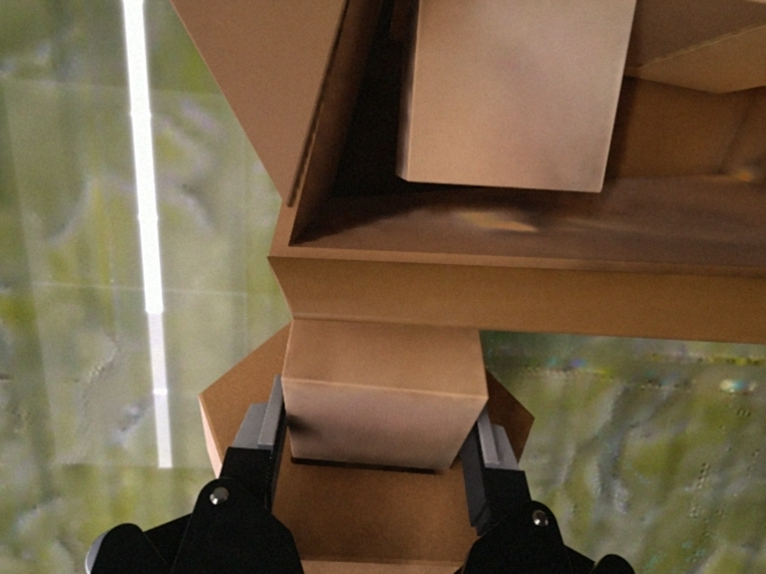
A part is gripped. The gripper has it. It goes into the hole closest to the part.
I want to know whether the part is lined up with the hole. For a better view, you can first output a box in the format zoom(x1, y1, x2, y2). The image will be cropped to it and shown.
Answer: zoom(180, 270, 470, 560)
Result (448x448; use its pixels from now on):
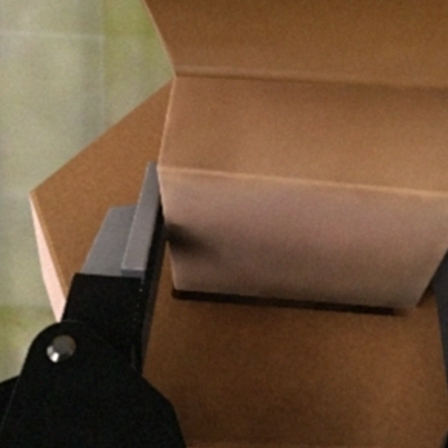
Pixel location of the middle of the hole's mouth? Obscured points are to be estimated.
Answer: [296, 209]
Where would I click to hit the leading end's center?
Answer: [300, 188]
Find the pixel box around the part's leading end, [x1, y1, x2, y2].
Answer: [173, 86, 415, 310]
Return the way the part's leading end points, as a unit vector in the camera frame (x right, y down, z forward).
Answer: [-0.11, 0.63, 0.77]
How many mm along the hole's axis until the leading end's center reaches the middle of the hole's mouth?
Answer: 8.5 mm
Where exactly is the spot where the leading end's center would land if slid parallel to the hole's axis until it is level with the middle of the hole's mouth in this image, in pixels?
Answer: [296, 209]
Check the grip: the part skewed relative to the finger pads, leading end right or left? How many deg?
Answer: right, 2°
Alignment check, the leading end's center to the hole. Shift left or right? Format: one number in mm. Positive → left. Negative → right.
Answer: 0.1
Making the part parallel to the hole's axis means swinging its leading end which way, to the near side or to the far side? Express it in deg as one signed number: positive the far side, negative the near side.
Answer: -15
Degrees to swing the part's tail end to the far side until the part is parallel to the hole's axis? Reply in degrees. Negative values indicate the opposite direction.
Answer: 15
